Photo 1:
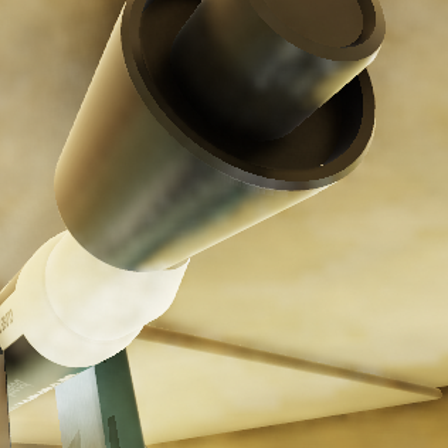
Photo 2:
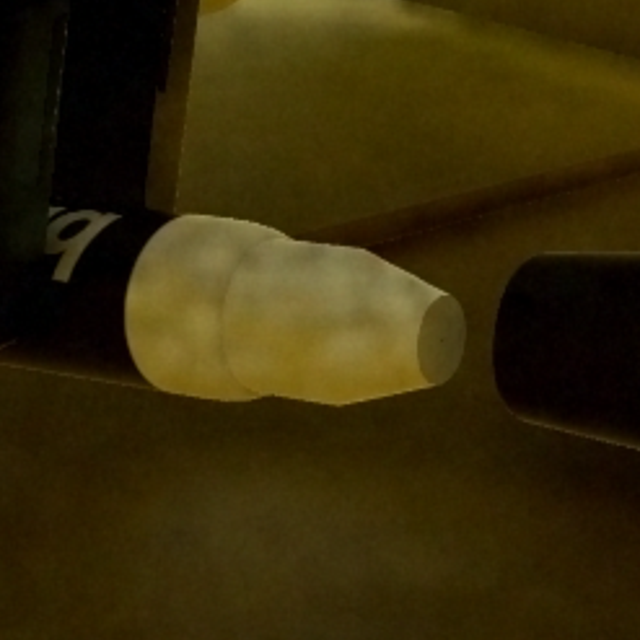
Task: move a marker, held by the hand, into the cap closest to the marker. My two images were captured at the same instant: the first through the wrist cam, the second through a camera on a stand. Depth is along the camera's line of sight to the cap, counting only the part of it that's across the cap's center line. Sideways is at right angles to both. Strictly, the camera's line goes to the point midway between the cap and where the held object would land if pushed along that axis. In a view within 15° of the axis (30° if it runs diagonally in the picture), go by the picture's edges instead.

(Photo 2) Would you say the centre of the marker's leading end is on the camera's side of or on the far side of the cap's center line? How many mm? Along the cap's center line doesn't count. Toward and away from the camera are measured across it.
camera's side, 5.8 mm
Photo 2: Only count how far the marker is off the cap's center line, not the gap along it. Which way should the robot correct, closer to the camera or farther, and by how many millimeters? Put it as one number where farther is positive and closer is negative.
+5.8 mm
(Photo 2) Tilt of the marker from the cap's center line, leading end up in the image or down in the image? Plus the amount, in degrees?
down, 1°
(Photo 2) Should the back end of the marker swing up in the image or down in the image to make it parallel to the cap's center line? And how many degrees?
down, 1°
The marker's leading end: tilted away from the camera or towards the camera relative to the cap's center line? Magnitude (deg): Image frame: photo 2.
towards, 2°
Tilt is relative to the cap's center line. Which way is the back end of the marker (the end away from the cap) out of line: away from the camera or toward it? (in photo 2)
Away from the camera
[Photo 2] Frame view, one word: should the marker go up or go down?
up
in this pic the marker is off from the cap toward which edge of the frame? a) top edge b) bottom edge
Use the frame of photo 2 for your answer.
b
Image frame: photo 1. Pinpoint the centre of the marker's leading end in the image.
(160, 232)
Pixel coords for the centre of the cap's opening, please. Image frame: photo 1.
(128, 195)
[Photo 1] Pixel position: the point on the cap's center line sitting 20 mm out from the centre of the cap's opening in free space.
(69, 260)
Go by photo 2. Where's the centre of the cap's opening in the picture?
(535, 336)
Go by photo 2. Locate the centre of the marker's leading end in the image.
(441, 340)
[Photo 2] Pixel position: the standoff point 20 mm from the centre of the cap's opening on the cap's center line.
(347, 313)
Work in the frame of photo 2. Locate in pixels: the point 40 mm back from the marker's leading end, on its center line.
(98, 291)
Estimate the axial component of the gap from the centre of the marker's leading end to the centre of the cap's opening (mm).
6.2 mm
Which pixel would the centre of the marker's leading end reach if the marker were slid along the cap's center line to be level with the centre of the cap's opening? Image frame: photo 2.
(503, 348)
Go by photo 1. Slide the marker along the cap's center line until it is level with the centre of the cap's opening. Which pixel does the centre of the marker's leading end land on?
(185, 211)
